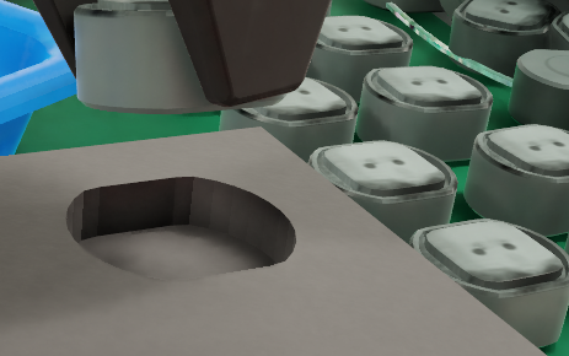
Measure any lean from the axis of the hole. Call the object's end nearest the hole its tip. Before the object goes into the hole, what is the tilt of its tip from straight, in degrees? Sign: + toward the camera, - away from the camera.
+14.5°
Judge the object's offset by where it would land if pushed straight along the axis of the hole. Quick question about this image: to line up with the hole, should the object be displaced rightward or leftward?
It should be displaced rightward.
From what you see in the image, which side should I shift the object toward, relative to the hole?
The right
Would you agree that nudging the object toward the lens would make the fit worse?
Yes
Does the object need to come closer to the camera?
No.
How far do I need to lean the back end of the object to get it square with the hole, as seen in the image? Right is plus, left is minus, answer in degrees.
6.7°
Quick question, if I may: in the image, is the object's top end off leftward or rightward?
It is off 6.7° leftward.
